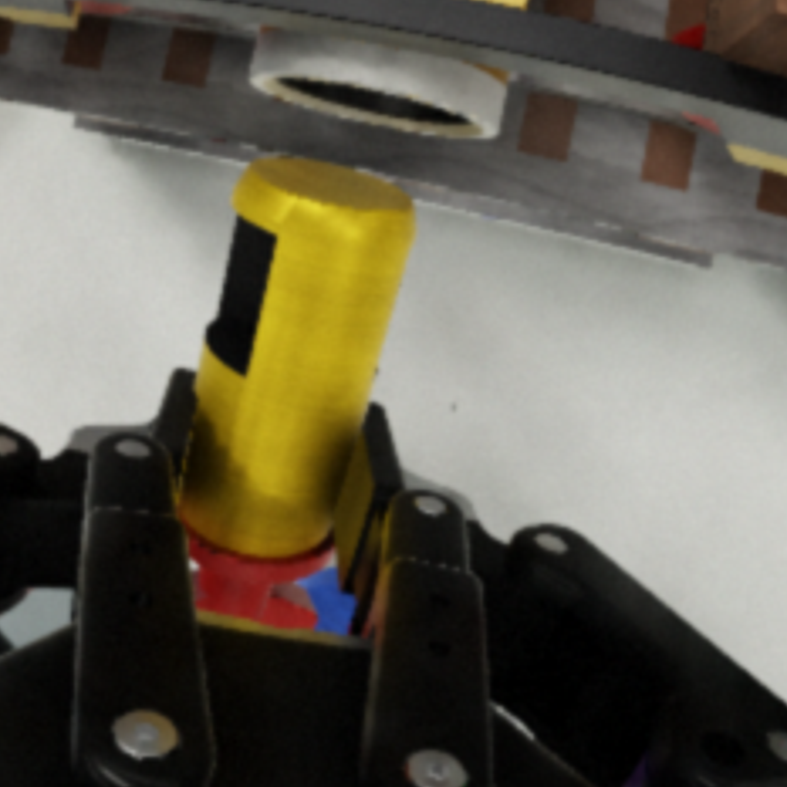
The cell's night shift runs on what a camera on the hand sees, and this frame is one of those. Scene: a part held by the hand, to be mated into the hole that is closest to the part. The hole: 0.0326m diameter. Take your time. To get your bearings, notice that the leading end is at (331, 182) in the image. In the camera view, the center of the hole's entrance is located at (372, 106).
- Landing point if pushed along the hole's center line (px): (348, 105)
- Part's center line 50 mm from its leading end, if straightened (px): (268, 463)
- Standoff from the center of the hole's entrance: 13.3 mm
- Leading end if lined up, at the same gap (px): (355, 186)

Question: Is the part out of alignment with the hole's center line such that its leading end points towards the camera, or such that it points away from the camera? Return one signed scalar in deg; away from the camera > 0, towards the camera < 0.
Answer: -15

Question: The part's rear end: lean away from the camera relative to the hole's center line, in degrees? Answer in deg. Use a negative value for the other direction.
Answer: 15

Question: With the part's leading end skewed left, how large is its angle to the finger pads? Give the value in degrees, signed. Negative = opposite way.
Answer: 0
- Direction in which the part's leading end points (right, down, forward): [0.21, -0.92, -0.32]
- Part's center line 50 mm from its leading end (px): (271, 433)

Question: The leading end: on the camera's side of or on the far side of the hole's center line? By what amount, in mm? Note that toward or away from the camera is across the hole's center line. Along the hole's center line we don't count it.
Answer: Unclear from this view: somewhere between 6.0 mm to the camera's side and 12.0 mm to the far side. I'd look again from closer, or from another side.
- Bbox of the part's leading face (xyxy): [244, 155, 417, 213]
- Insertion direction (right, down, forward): [0.21, -0.97, -0.07]
